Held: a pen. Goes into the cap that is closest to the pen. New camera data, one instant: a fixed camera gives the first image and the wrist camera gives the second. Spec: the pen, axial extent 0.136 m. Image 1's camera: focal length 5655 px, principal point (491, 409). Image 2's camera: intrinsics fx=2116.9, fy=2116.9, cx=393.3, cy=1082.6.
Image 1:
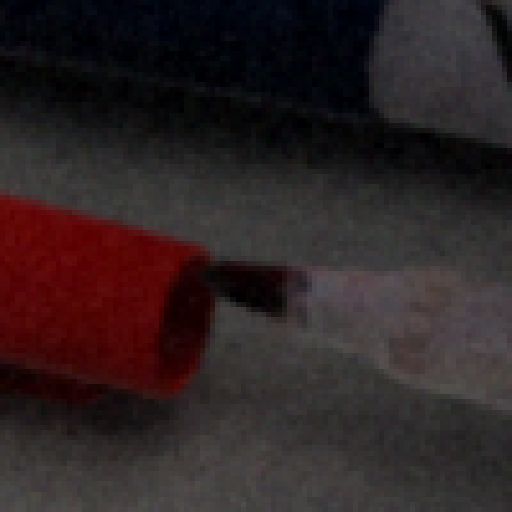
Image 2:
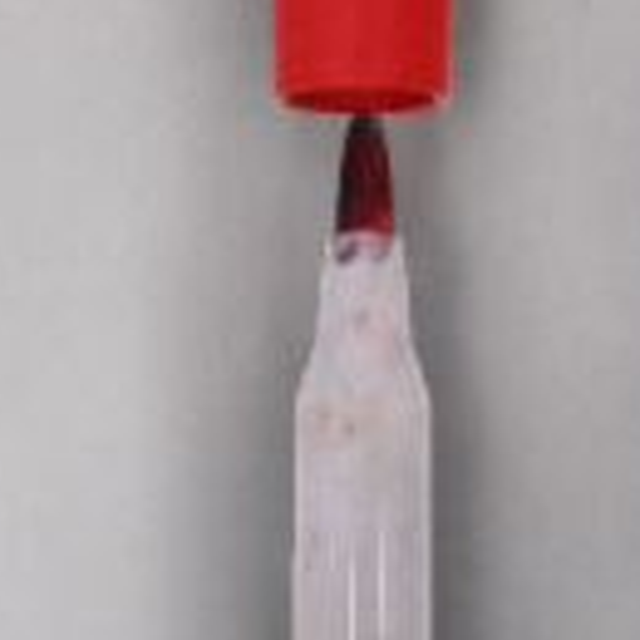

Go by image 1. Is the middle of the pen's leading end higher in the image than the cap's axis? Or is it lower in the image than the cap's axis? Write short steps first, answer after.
Leading end at (201, 274), cap at (185, 322)
Gap along the axis ≈ 1.2 mm
Pushed straight in, it lands at (186, 270)
Its miss has a component of 50.8 px up in the image
Scale that way ≈ 14.57 px/mm
Offset = 50.8 / 14.57 = 3.5 mm
=> Higher

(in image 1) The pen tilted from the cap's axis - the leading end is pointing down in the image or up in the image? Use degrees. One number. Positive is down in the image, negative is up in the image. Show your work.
Leading end at (201, 274)
20 mm back along its center line: (471, 337)
If it were straight, that would be at (472, 341)
The difference has a component of 4.3 px up in the image
At about 14.86 px/mm, that's 4.3 / 14.86 = 0.3 mm
Its tail end leans asin(0.3 / 20) = 1° that way, so its leading end points down in the image
=> +1

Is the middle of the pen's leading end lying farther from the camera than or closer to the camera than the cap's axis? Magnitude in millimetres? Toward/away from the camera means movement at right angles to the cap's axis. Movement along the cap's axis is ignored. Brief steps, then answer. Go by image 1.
Image 1: leading end at (201, 274), cap at (185, 322)
Image 2: leading end at (365, 112), cap at (361, 101)
Let g be the gap along the axis, d the offset away from image 1's camera, and s the offset downward in image 1
s ≈ -3.5 mm
In image 1 it looks 0.2 mm out along the axis: 0.94 g + 0.35 d = 0.2
In image 2 it looks 0.2 mm across the axis (right is positive): 0.78 d - 0.62 s = 0.2
Solving: g = 1.2 mm, d = -2.5 mm
=> Closer, 2.5 mm

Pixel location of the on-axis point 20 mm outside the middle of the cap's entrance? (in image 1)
(454, 390)

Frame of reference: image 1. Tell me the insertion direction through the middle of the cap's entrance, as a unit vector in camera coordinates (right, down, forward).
[-0.93, -0.23, 0.30]

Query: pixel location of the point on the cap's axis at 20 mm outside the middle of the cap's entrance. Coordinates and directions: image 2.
(362, 445)

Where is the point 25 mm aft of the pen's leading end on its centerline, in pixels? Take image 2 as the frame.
(362, 549)

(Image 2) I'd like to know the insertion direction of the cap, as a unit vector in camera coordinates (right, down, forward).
[0.00, -0.96, -0.29]

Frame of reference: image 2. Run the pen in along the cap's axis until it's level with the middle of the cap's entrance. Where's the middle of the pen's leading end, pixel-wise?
(365, 90)

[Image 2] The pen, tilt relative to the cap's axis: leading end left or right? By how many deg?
Right, 1°

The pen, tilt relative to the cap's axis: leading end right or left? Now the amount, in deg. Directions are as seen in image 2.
Right, 1°

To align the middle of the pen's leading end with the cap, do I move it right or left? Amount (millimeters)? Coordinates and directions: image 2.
Left, 0.2 mm

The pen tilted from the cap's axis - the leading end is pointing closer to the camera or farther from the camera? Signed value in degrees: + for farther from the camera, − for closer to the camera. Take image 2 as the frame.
+2

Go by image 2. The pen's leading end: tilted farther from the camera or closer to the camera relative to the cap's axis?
Farther
